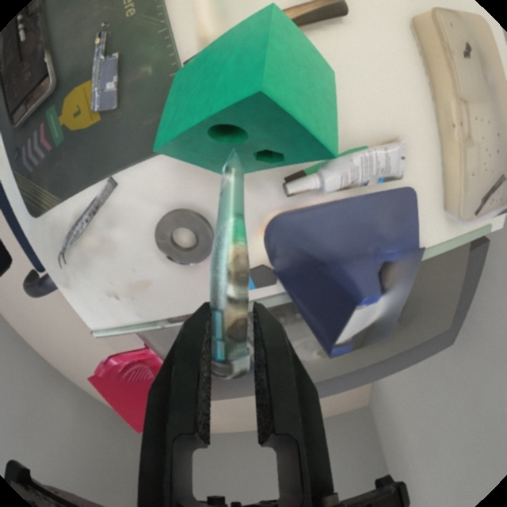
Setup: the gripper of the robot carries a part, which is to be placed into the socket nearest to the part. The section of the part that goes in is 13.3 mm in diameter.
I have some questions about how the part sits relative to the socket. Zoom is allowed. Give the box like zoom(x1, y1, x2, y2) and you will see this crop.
zoom(100, 60, 300, 260)
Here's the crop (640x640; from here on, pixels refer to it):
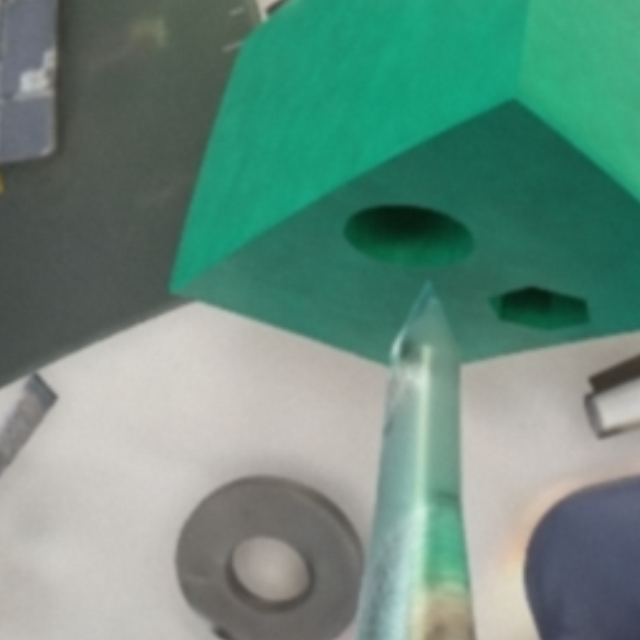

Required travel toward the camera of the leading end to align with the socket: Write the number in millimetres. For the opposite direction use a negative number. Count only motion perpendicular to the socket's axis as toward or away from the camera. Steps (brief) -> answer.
Leading end at (429, 279), socket at (408, 238)
Gap along the axis ≈ 2.5 mm
Pushed straight in, it lands at (432, 261)
Its miss has a component of 20.2 px away from the camera
Scale that way ≈ 3.86 px/mm
Offset = 20.2 / 3.86 = 5.2 mm
Answer: 5.2

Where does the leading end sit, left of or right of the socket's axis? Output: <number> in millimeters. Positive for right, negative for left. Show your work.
Leading end at (429, 279), socket at (408, 238)
Gap along the axis ≈ 2.5 mm
Pushed straight in, it lands at (432, 261)
Its miss has a component of 26.6 px right
Scale that way ≈ 8.68 px/mm
Offset = 26.6 / 8.68 = 3.1 mm
Answer: 3.1

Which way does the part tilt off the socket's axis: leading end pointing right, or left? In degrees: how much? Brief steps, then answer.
Leading end at (429, 279)
30 mm back along its center line: (417, 532)
If it were straight, that would be at (397, 529)
The difference has a component of 22.0 px right
At about 8.89 px/mm, that's 22.0 / 8.89 = 2.5 mm
Its tail end leans asin(2.5 / 30) = 5° that way, so its leading end points left
Answer: left, 5°

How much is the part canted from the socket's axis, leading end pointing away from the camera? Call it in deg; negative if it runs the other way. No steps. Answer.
-6

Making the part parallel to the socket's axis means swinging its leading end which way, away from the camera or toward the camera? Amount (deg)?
away, 6°

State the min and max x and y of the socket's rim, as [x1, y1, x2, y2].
[343, 204, 473, 266]

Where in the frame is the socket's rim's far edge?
(405, 266)

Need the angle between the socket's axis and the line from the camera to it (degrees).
62°

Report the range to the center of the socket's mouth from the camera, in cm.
8.6 cm

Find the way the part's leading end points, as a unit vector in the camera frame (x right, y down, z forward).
[0.04, -0.99, -0.12]

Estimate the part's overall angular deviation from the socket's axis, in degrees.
8°
